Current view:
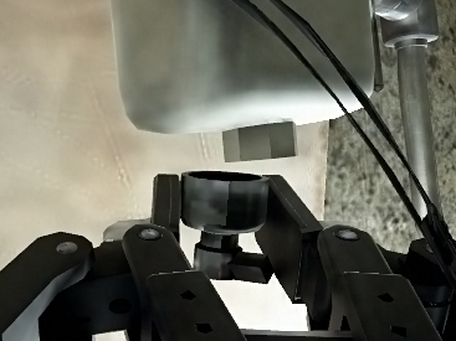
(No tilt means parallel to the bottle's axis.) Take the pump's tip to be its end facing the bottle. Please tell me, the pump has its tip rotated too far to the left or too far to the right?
Too far to the right.

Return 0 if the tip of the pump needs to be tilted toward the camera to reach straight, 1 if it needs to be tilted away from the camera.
1

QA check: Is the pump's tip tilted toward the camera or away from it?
The tip is tilted 6.0° toward the camera.

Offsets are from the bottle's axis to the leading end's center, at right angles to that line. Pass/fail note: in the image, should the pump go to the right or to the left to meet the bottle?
To the right

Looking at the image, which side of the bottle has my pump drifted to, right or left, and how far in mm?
Left, 10.4 mm

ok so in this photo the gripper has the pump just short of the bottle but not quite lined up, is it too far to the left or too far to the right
too far to the left
